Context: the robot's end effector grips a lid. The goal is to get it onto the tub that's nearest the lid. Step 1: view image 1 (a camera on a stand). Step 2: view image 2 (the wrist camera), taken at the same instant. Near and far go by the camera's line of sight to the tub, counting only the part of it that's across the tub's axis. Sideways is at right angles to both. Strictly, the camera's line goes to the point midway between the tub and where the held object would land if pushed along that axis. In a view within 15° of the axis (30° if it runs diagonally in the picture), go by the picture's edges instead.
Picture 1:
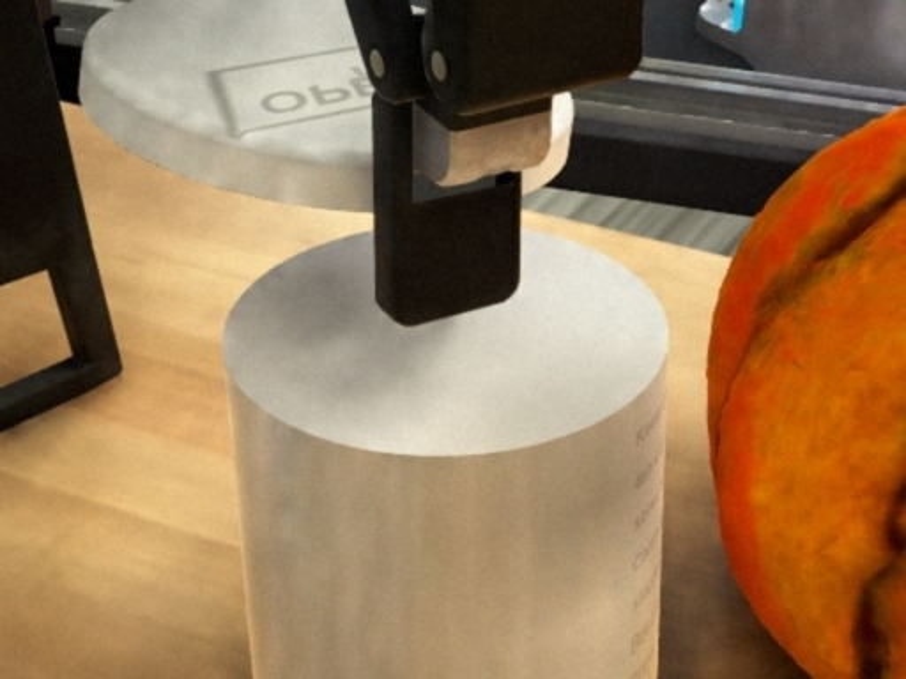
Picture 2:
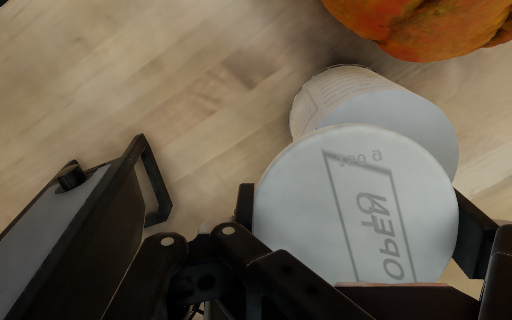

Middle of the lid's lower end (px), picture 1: (325, 114)
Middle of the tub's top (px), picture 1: (445, 328)
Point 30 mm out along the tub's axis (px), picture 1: (440, 165)
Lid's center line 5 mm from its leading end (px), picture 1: (329, 85)
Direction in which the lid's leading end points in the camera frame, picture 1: [-0.15, 0.89, 0.43]
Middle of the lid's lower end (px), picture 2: (348, 220)
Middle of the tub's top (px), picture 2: (379, 166)
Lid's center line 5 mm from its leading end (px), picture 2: (351, 225)
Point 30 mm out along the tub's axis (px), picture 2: (401, 196)
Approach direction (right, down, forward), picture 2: [0.03, -0.37, 0.93]
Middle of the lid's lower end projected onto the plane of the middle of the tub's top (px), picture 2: (334, 185)
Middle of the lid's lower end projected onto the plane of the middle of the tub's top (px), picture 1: (335, 289)

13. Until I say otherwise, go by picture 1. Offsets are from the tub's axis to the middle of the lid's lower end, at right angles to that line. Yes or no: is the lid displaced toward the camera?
No

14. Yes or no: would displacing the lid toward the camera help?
Yes

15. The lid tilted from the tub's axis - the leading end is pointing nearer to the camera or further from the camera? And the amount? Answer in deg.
5° nearer

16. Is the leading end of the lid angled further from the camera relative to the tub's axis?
No
